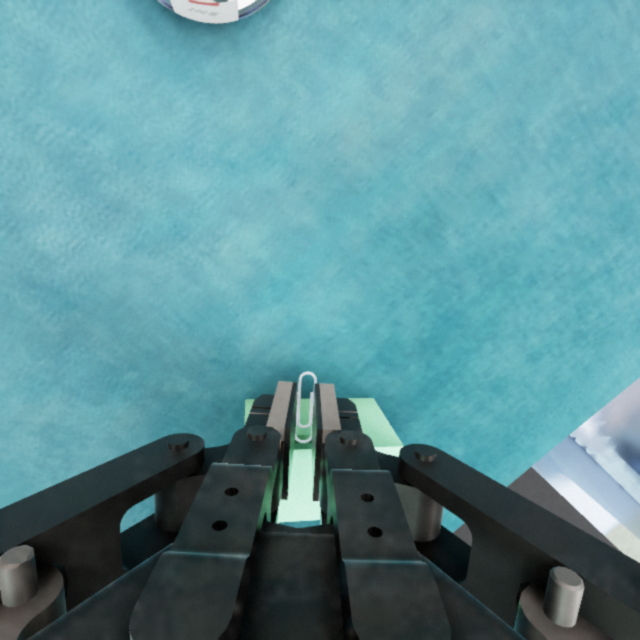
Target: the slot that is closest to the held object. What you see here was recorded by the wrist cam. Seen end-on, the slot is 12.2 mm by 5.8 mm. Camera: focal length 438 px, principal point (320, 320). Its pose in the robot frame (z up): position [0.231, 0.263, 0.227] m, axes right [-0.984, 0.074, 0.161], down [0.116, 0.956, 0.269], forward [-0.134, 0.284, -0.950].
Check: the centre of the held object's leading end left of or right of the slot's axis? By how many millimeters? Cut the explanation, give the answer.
Left, 0.3 mm
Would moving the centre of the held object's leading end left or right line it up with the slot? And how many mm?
Right, 0.3 mm
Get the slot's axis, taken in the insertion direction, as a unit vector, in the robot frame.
[0.14, 0.99, 0.00]
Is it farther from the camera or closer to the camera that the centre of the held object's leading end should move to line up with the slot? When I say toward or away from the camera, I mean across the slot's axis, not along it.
Farther
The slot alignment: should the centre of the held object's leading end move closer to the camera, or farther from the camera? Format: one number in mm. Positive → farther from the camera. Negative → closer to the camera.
+3.7
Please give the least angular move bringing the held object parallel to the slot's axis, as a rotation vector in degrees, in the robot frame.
[0, 0, -1]
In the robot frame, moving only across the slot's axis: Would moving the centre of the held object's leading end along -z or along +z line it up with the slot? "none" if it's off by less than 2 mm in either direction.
-z
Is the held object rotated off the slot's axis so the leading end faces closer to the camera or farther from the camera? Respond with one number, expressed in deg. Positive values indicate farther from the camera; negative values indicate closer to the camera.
+1
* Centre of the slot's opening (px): (304, 438)
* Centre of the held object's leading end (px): (303, 442)
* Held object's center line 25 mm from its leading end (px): (306, 379)
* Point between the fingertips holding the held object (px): (304, 416)
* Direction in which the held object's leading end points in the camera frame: [-0.06, 0.96, 0.27]
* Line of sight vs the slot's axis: 60 deg
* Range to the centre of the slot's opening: 17.0 cm
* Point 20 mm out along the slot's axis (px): (307, 389)
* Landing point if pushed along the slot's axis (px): (303, 444)
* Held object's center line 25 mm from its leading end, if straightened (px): (307, 379)
